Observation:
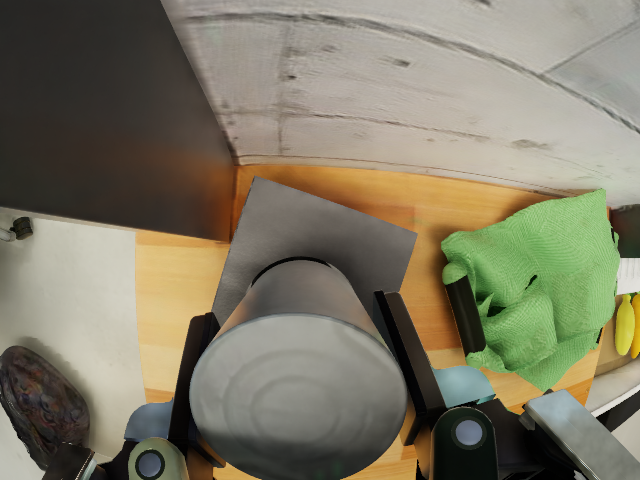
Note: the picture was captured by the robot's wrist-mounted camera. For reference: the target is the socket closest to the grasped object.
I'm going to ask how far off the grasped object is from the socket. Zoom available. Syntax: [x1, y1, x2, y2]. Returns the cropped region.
[180, 170, 430, 420]
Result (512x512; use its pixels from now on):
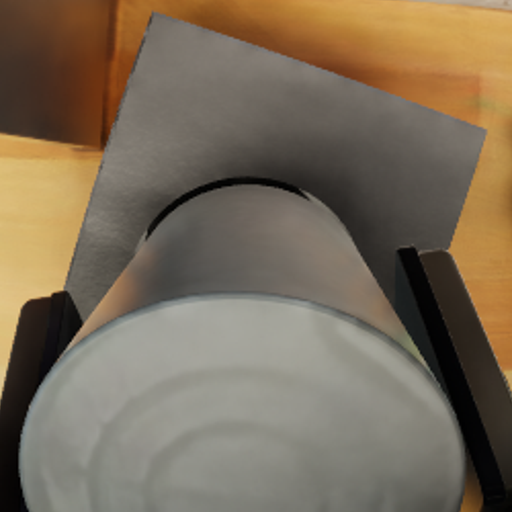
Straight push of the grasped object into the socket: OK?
Not yet. Swing the grasped object's rear end 6° right and 2° closer to the camera, pivoting on its leading end. Then guide it straight in.
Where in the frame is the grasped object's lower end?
[249, 300]
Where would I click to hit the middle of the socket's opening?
[247, 296]
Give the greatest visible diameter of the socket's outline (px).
238 px
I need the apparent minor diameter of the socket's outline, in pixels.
227 px
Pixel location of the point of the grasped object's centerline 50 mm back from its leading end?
[243, 445]
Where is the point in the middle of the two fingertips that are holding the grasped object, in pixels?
[241, 316]
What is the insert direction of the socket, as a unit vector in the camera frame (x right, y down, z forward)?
[-0.13, -0.02, 0.99]
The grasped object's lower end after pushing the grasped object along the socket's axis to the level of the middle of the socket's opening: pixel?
[248, 296]
